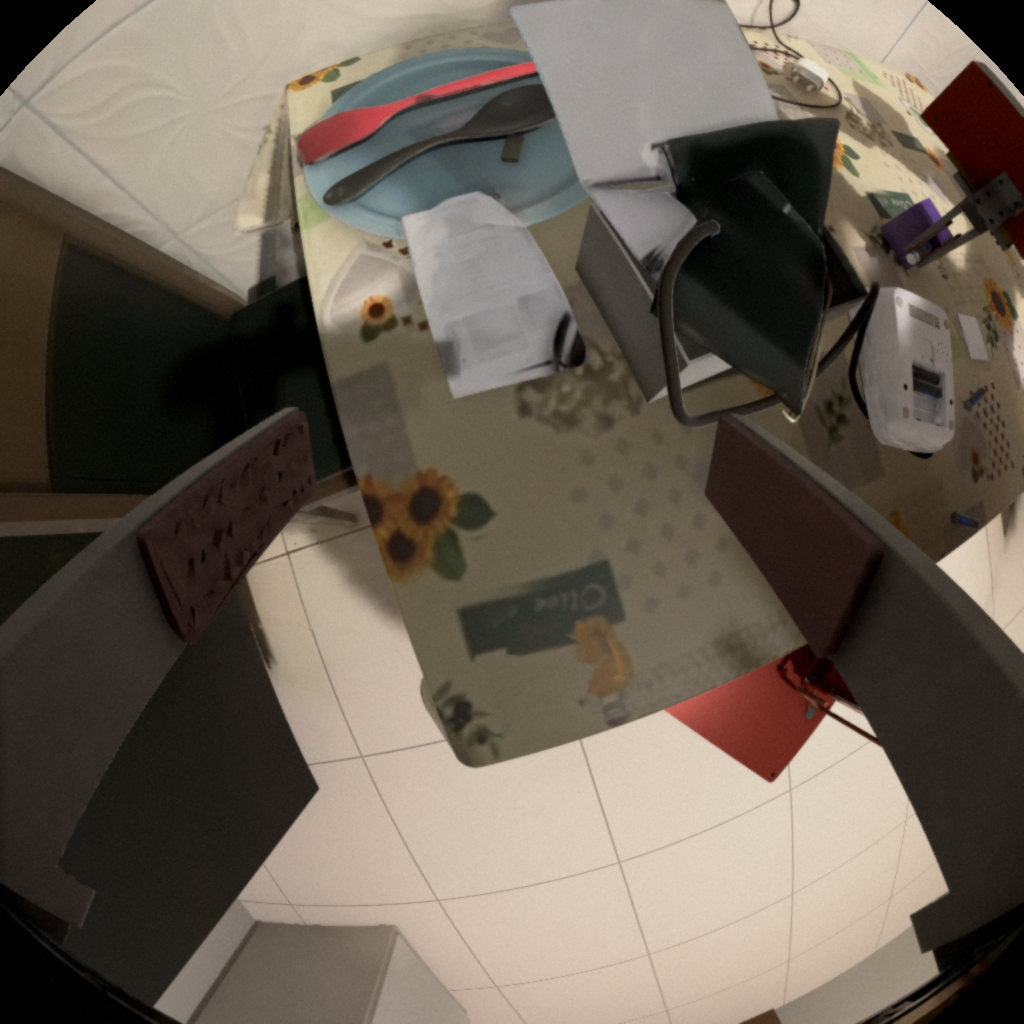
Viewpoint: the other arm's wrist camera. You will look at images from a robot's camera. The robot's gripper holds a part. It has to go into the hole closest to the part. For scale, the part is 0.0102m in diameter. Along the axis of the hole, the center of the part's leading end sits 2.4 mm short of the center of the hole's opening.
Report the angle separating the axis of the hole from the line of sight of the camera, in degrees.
27 degrees
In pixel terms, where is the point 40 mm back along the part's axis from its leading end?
(912, 257)
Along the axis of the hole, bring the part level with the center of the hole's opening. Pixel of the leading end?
(928, 245)
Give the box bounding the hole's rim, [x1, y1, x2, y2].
[925, 236, 935, 248]
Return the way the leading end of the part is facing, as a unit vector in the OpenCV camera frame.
[0.82, -0.57, -0.02]
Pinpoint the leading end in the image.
(927, 246)
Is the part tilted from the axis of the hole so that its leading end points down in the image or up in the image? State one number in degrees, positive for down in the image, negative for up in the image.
-2
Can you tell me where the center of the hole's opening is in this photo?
(930, 242)
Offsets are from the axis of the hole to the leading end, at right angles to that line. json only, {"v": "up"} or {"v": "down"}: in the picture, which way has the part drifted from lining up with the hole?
{"v": "down"}
